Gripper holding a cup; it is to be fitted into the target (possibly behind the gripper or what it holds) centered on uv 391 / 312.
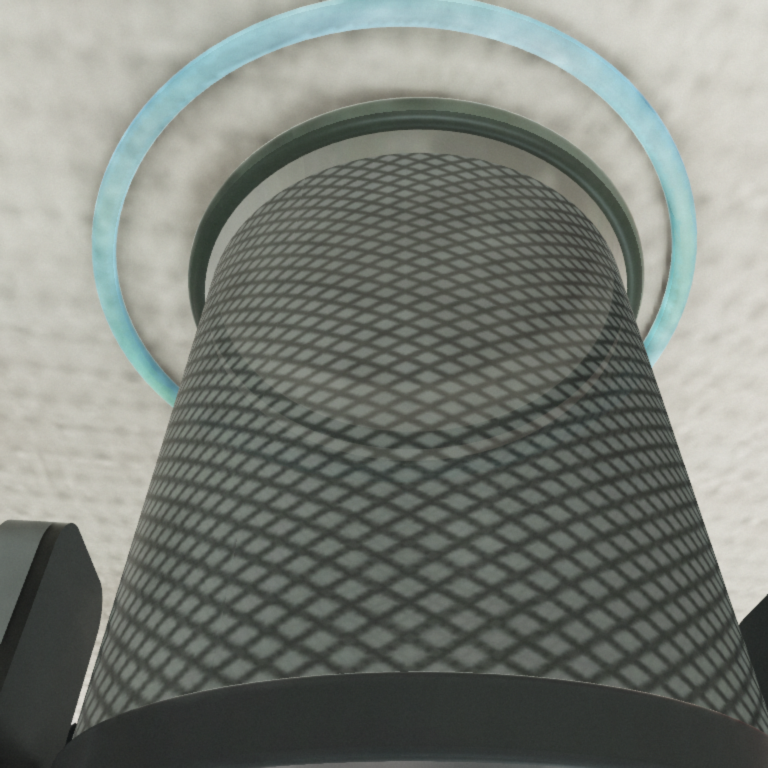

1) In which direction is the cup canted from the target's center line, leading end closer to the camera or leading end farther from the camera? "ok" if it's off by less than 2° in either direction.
ok

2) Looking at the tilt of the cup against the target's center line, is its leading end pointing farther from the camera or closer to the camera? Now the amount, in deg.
Closer, 1°

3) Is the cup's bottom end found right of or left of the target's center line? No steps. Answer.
Right

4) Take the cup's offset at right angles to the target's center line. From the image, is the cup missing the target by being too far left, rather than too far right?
No

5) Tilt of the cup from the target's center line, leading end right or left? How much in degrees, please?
0°

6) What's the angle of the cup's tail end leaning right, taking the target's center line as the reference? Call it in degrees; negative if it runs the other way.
0

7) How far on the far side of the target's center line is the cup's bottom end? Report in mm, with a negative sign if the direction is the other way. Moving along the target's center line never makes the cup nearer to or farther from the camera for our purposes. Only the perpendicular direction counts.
-8.8

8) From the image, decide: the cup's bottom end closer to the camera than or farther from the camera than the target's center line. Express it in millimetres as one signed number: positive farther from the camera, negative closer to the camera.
-8.8
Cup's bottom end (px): [413, 304]
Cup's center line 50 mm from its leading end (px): [417, 510]
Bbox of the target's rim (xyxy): [109, 24, 677, 475]
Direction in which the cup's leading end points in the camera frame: [0.01, -0.73, 0.68]

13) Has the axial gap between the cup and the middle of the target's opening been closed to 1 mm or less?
No
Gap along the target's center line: 7.8 mm
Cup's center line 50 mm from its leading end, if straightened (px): [419, 507]
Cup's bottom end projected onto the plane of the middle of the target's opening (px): [413, 280]
